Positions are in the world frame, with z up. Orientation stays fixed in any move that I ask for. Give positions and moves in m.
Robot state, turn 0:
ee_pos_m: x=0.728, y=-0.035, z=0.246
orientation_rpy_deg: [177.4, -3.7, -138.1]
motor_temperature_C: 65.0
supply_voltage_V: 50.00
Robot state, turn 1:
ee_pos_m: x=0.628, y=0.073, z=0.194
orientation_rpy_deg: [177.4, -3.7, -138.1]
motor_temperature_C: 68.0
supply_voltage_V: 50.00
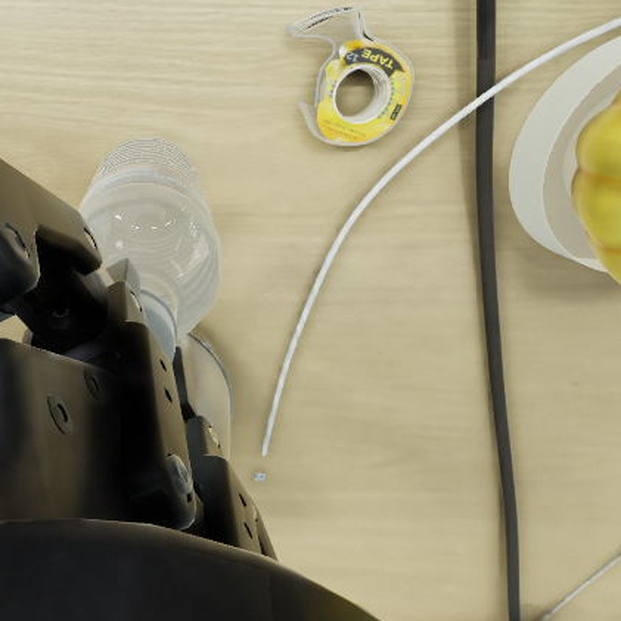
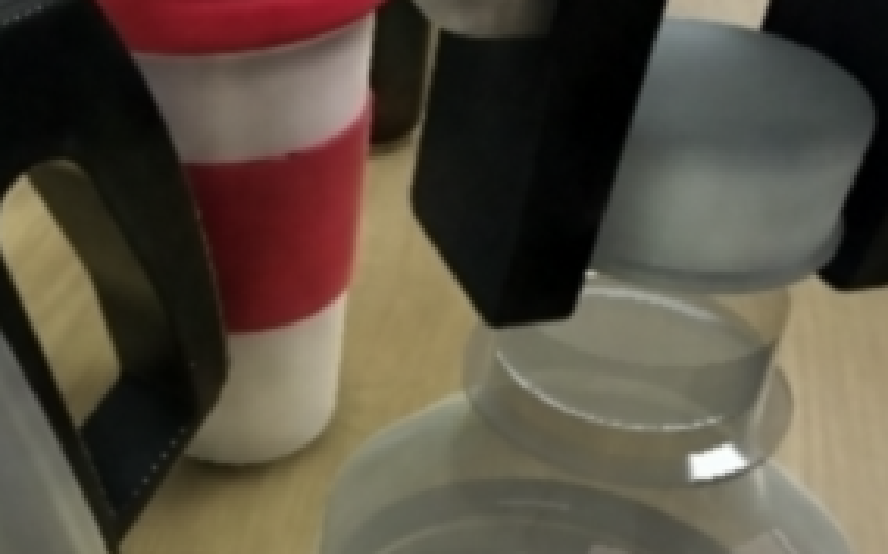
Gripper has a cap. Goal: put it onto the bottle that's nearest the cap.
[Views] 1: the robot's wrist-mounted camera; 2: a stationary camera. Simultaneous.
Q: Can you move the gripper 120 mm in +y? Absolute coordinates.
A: x=0.628, y=0.193, z=0.194
